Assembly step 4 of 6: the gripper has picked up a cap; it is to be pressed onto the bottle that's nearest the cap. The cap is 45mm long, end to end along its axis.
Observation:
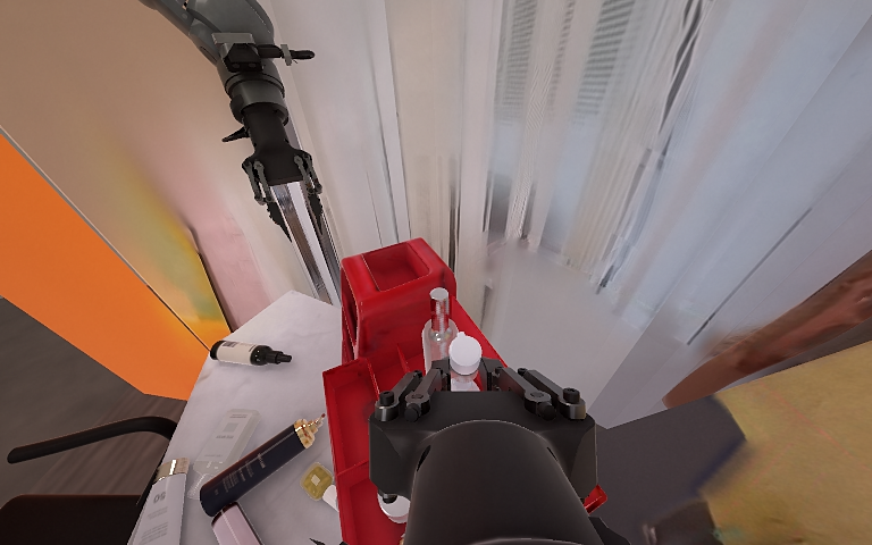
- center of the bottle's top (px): (462, 380)
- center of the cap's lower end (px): (463, 368)
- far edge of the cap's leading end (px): (464, 354)
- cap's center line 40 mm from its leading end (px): (465, 352)
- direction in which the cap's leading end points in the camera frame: [0.06, 0.59, 0.80]
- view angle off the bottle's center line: 29°
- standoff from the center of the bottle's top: 24.8 mm
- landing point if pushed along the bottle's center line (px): (462, 383)
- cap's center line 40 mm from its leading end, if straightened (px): (465, 339)
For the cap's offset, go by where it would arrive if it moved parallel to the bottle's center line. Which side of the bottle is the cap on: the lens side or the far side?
the lens side
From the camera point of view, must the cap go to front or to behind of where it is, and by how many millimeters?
To behind, 2.3 mm
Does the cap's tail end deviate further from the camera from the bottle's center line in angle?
no
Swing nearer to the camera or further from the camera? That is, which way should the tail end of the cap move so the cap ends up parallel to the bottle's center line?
further
